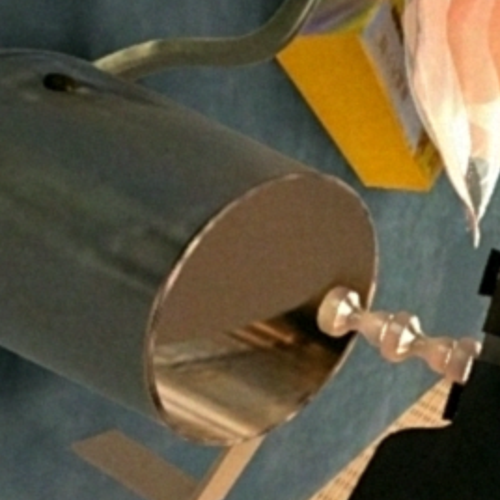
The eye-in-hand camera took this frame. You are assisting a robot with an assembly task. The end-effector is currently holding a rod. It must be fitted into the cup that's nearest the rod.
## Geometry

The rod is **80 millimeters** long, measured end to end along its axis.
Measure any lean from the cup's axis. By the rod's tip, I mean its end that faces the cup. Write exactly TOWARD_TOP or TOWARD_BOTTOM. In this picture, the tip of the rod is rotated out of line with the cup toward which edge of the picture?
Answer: TOWARD_BOTTOM
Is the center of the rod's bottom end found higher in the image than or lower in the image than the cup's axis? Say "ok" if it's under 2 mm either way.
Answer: Higher
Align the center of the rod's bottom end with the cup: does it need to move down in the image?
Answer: Yes
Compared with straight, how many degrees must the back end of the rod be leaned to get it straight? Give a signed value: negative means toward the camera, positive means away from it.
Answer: -6°
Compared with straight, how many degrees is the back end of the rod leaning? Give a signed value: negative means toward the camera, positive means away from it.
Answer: +6°
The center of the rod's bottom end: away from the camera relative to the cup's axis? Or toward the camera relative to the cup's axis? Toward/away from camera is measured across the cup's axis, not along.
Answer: Away
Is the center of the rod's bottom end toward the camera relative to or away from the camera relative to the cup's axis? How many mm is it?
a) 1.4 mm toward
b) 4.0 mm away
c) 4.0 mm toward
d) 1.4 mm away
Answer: b
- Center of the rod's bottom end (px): [330, 308]
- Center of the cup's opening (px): [290, 314]
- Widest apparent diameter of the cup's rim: 288 px
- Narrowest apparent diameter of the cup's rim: 184 px
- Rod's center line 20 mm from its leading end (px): [406, 339]
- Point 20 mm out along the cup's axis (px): [361, 349]
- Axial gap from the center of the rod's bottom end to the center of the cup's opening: 5.8 mm
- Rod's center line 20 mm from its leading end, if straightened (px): [401, 341]
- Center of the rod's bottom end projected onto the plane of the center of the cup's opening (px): [311, 298]
